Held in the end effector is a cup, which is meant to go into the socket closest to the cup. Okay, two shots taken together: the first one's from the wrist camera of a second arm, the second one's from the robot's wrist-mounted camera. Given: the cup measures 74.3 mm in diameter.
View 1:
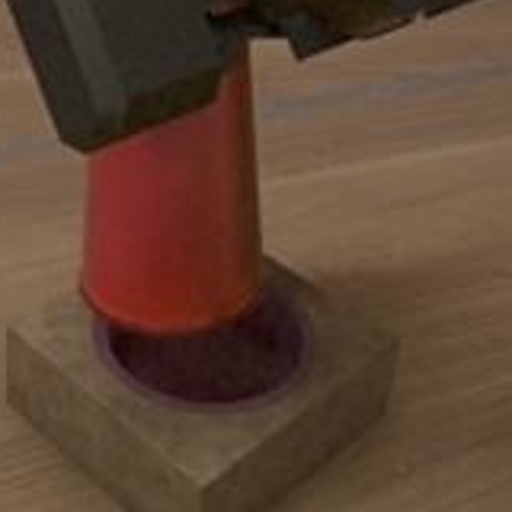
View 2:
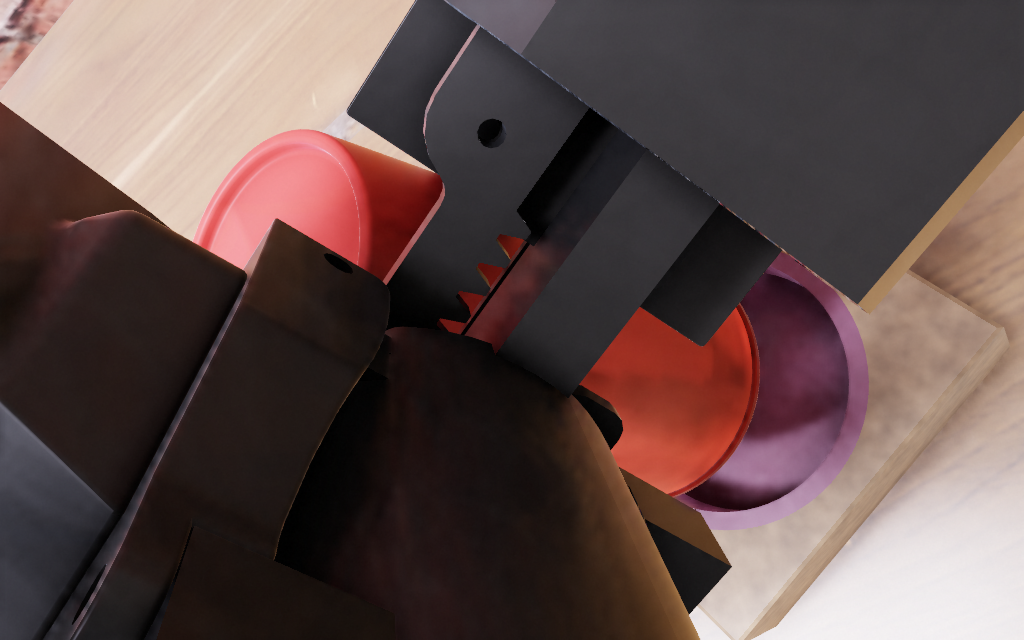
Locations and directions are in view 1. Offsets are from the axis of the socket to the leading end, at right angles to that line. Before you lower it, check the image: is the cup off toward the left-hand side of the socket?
Yes
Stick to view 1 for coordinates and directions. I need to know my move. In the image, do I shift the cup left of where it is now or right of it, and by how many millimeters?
Right of it, 15 mm
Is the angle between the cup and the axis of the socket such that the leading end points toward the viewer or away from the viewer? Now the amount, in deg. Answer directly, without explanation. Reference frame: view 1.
toward, 2°
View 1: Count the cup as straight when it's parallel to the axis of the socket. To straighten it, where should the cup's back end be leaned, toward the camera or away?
It should be leaned toward the camera.
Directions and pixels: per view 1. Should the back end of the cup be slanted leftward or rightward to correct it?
It should be slanted rightward.
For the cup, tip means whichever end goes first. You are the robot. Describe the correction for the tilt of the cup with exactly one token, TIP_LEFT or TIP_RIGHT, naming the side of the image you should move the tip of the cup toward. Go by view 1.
TIP_LEFT
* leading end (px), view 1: [172, 278]
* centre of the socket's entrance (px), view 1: [204, 331]
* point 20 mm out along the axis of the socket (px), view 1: [208, 291]
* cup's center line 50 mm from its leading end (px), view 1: [171, 167]
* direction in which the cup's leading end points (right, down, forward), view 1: [0.01, 0.93, 0.37]
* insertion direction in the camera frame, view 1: [-0.06, 0.91, 0.41]
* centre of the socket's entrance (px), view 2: [715, 382]
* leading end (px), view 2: [640, 376]
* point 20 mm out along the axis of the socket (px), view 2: [692, 375]
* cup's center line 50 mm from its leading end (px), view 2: [547, 349]
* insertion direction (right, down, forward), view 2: [0.54, 0.16, 0.83]
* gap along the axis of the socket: 24 mm
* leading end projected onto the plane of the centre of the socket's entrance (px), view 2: [670, 383]
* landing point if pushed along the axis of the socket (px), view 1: [168, 327]
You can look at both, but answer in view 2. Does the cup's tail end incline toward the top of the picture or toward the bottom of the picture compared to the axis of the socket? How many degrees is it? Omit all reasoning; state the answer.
up, 1°
